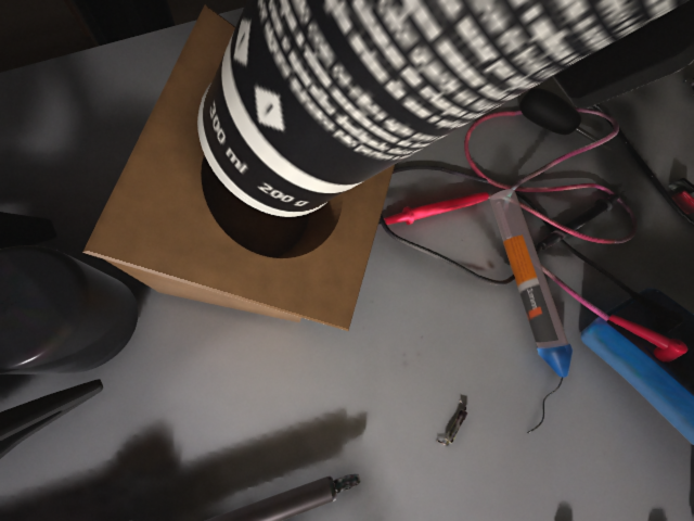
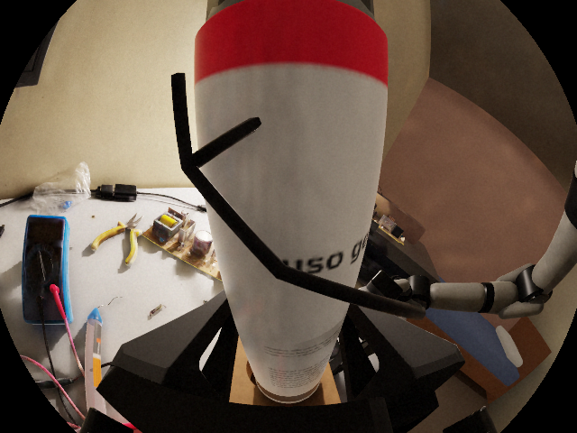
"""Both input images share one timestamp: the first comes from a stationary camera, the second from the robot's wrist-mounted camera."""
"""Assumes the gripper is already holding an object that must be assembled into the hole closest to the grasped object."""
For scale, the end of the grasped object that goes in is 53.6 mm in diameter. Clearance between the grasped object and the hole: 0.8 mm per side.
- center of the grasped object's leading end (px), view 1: (277, 145)
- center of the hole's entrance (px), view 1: (281, 185)
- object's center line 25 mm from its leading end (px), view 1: (312, 107)
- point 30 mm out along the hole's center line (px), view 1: (317, 161)
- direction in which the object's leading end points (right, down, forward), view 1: [-0.60, 0.16, 0.78]
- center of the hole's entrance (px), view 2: (278, 366)
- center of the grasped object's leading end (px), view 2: (288, 374)
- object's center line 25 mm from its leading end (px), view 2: (288, 363)
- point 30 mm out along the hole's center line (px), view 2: (277, 347)
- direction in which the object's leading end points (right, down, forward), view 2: [-0.01, 0.89, 0.46]
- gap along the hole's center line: 4.1 mm
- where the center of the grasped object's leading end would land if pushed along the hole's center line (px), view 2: (288, 376)
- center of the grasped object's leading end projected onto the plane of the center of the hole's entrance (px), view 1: (273, 149)

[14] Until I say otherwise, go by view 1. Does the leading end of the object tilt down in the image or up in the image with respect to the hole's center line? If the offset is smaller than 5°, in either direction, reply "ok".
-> down

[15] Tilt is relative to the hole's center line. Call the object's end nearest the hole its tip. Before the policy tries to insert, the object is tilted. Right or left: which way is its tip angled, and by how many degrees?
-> Left, 5 degrees

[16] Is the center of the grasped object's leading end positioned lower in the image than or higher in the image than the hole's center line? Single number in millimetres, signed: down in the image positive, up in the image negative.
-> -13.1

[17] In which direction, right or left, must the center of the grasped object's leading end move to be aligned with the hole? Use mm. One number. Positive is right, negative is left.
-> 3.2

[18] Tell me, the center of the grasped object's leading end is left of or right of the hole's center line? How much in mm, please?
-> 3.2 mm left

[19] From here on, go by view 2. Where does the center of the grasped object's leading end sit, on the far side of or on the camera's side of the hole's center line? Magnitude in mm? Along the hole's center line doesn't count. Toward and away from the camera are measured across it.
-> 10.5 mm to the camera's side

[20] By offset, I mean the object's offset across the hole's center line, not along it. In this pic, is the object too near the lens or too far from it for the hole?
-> Too near
